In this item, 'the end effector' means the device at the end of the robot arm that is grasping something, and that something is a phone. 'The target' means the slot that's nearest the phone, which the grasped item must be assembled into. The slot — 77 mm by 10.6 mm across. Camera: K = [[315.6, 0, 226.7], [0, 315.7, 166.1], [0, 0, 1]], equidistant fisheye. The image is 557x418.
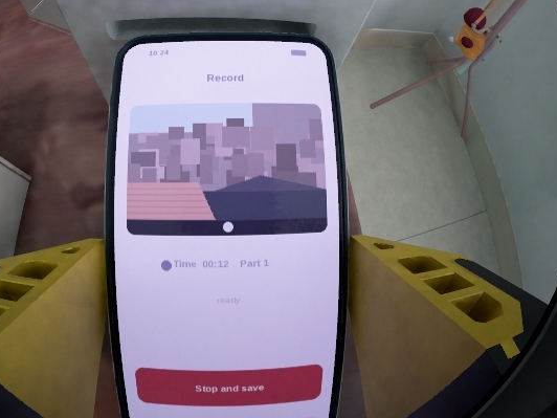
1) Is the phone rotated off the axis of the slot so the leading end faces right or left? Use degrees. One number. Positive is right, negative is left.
-1
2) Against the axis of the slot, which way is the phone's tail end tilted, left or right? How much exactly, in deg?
1° right
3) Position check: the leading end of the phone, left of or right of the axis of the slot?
right
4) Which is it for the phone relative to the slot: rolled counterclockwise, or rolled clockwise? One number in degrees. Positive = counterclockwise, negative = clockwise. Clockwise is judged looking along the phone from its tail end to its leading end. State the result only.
2
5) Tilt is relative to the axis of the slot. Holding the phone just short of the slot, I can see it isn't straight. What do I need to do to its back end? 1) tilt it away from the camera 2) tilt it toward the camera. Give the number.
2
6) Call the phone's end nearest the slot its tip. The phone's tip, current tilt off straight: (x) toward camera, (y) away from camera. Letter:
x
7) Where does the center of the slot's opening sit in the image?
[210, 27]
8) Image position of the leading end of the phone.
[225, 35]
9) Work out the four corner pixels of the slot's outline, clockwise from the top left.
[103, 21], [318, 24], [311, 42], [110, 40]
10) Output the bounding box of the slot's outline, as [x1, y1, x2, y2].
[103, 21, 318, 42]
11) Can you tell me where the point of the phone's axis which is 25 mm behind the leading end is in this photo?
[225, 101]
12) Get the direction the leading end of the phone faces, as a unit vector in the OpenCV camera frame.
[-0.01, -0.99, 0.15]
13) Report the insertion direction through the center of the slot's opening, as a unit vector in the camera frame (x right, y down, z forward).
[0.00, -0.94, 0.34]
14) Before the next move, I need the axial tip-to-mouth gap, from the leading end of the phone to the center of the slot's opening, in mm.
4
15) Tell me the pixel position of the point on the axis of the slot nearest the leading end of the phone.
[210, 36]
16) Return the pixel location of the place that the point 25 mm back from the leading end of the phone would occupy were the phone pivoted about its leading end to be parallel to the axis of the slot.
[225, 94]
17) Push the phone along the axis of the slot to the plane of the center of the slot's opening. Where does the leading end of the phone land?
[225, 27]
